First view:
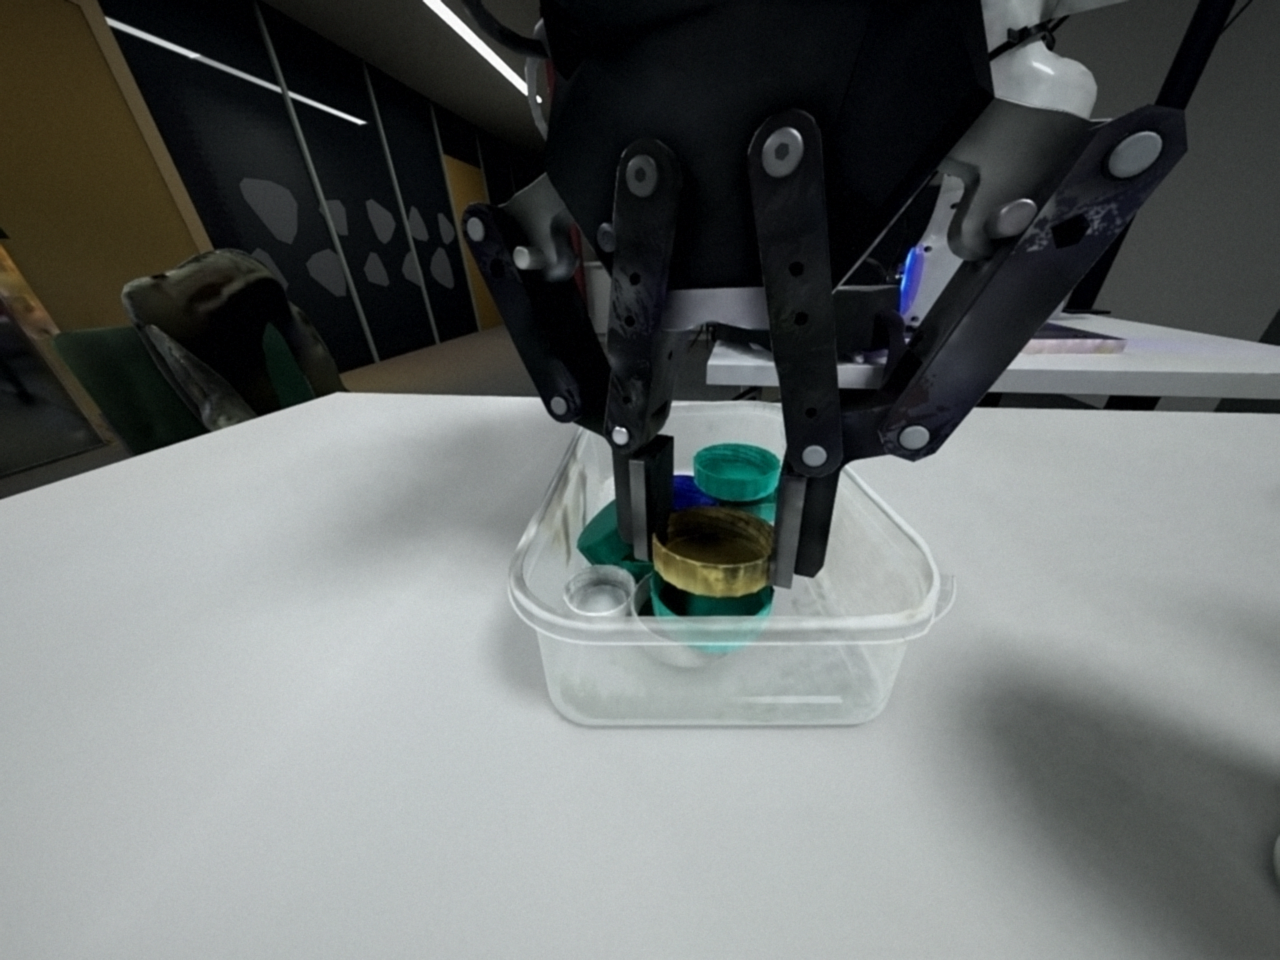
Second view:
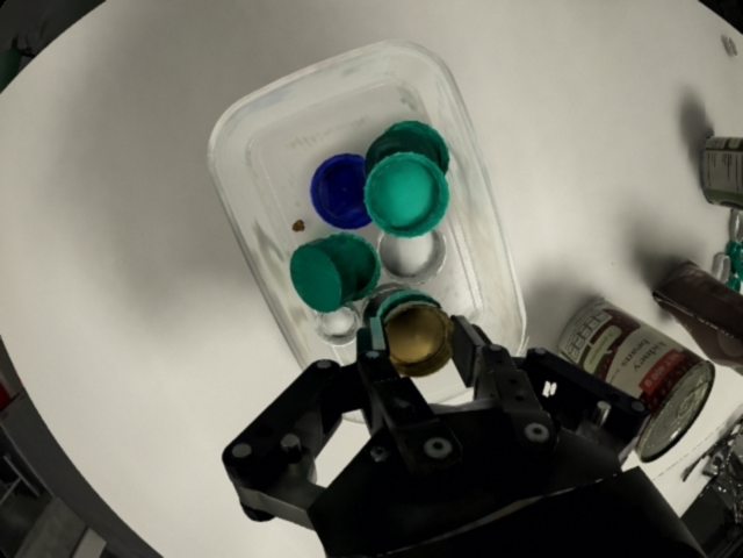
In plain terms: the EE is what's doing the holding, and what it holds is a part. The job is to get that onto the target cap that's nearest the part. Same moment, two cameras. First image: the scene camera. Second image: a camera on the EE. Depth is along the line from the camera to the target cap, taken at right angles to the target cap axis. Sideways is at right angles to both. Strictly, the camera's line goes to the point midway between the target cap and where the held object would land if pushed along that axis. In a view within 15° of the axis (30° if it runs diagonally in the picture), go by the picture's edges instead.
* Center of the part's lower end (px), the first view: [712, 561]
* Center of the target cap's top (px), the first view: [711, 581]
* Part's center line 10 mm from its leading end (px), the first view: [714, 534]
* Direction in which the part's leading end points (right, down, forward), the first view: [0.01, 0.94, 0.35]
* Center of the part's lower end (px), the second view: [414, 335]
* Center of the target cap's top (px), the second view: [412, 328]
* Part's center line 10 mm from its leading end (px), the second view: [418, 342]
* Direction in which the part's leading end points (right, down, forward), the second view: [-0.04, -0.17, 0.99]
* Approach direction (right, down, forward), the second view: [-0.05, -0.29, 0.96]
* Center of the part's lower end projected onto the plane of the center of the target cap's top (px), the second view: [412, 328]
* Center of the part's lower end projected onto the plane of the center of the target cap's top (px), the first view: [711, 581]
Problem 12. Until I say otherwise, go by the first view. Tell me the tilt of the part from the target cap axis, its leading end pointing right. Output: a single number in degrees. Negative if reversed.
-1
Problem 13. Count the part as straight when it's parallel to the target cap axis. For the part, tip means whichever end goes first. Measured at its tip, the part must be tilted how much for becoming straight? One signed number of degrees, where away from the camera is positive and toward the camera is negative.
+7°
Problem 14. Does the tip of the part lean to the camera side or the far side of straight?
It leans to the camera side, by 7°.
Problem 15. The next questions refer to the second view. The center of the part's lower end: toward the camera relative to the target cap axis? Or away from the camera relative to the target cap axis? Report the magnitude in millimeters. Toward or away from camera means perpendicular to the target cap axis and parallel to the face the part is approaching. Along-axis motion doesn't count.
Away, 0.1 mm
